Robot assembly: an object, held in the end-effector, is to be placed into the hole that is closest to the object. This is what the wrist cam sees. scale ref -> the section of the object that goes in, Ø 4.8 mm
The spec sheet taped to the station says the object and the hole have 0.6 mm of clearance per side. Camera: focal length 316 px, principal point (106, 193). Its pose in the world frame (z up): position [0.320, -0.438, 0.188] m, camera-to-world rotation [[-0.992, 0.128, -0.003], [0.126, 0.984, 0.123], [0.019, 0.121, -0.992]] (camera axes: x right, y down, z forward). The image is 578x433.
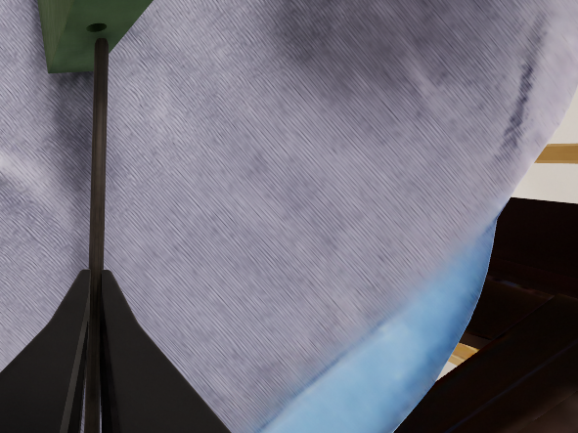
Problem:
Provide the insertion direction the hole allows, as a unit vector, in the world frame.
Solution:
[0.00, -1.00, 0.00]
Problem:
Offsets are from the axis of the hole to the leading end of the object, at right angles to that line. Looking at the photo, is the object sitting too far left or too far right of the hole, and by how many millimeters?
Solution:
Too far right, 1.1 mm
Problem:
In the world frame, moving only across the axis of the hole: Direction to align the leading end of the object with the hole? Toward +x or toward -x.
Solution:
+x
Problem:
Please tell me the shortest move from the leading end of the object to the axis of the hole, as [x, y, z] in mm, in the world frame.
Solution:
[1.5, 0.0, 8.1]
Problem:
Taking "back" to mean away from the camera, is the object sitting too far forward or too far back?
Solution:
too far back
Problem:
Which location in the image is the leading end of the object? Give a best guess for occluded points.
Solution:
(101, 39)
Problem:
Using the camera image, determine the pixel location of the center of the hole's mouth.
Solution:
(96, 27)
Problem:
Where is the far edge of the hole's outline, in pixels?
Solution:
(97, 31)
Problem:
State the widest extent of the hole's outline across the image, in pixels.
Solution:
21
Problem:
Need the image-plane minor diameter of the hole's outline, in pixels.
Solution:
8
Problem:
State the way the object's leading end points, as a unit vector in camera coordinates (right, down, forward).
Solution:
[0.03, -0.99, -0.14]
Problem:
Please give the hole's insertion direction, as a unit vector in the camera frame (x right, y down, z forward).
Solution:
[-0.13, -0.98, -0.12]
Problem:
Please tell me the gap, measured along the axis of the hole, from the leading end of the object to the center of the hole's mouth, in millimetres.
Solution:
0.6
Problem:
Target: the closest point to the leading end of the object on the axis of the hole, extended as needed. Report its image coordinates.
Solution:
(96, 30)
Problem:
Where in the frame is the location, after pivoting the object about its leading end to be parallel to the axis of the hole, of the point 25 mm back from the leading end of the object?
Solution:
(111, 122)
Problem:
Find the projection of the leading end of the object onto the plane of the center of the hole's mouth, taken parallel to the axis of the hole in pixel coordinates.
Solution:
(101, 37)
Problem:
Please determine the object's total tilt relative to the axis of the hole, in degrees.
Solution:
8.9
